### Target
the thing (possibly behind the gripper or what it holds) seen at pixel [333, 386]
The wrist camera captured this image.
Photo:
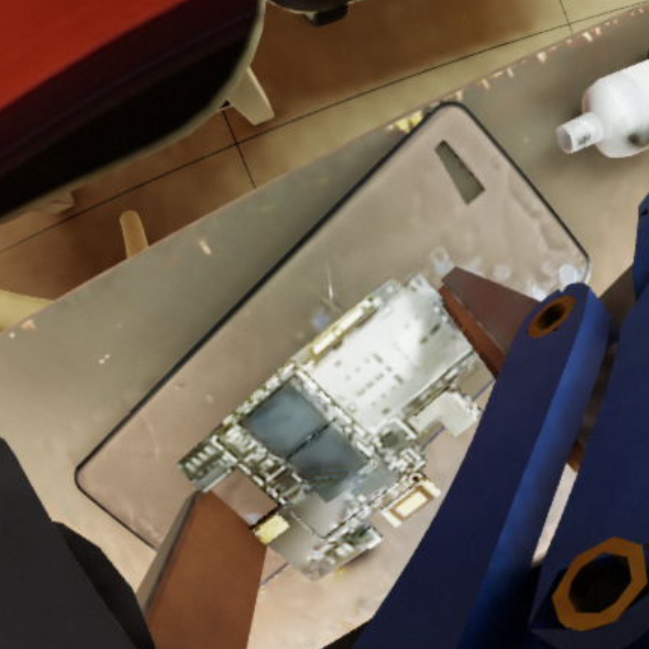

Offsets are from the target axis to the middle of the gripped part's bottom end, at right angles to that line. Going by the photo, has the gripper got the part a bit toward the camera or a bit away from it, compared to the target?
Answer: A bit toward the camera, 3.7 mm.
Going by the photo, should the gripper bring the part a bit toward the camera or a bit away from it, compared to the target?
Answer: A bit away from the camera, 3.7 mm.
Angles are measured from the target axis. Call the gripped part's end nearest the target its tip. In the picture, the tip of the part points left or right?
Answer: right
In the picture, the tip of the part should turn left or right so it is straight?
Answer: left
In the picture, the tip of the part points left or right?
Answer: right
